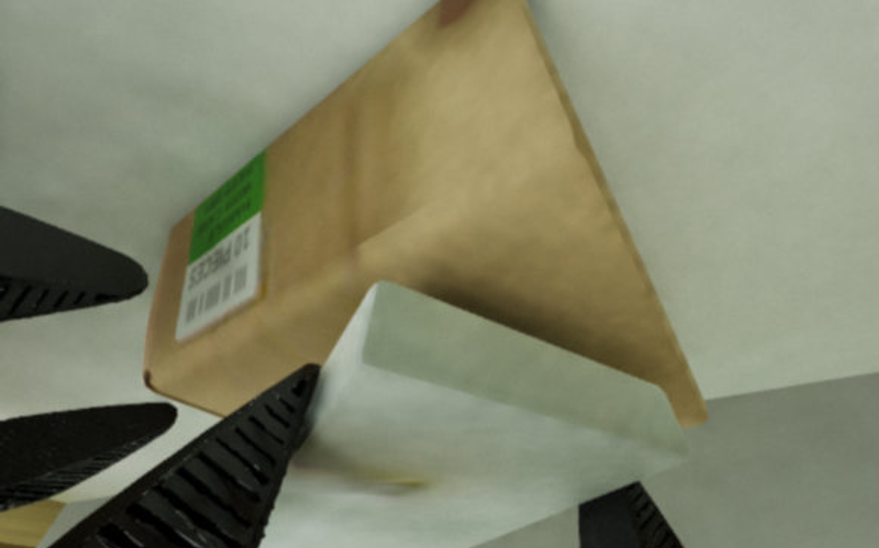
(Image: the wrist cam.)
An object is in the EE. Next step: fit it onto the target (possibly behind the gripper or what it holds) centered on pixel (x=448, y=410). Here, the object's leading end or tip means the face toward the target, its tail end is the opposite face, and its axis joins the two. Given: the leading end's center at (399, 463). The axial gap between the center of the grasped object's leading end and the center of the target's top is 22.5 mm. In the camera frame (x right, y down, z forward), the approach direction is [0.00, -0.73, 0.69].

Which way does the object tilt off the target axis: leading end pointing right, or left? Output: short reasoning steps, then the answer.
Leading end at (399, 463)
20 mm back along its center line: (392, 522)
If it were straight, that would be at (390, 523)
The difference has a component of 2.0 px right
At about 2.9 px/mm, that's 2.0 / 2.9 = 0.7 mm
Its tail end leans asin(0.7 / 20) = 2° that way, so its leading end points left
So: left

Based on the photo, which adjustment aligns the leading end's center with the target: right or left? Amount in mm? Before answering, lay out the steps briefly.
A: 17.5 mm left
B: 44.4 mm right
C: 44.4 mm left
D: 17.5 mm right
Leading end at (399, 463), target at (448, 410)
Gap along the axis ≈ 22.5 mm
Pushed straight on, it lands at (407, 408)
Its miss has a component of 40.7 px left
Scale that way ≈ 2.33 px/mm
Offset = 40.7 / 2.33 = 17.5 mm
So: D

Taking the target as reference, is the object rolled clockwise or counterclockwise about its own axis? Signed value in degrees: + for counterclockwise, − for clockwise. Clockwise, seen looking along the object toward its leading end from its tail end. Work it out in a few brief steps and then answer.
Across its leading end, its midline runs from (277, 441) to (493, 480)
Matched to the target, that would run from (303, 422) to (464, 491)
So it's rolled about 24° counterclockwise
So: 24

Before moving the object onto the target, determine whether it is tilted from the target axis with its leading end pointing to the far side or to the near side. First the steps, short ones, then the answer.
If it were straight, the object would be seen about 72° from end-on
It's seen about 70° from end-on
Its tail end leans 72 - 70 = 2° to the near side, so its leading end points to the far side
So: far side

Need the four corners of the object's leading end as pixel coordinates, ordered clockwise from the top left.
(379, 272), (663, 385), (406, 529), (235, 512)

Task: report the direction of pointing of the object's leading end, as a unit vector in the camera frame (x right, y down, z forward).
[-0.04, -0.71, 0.70]
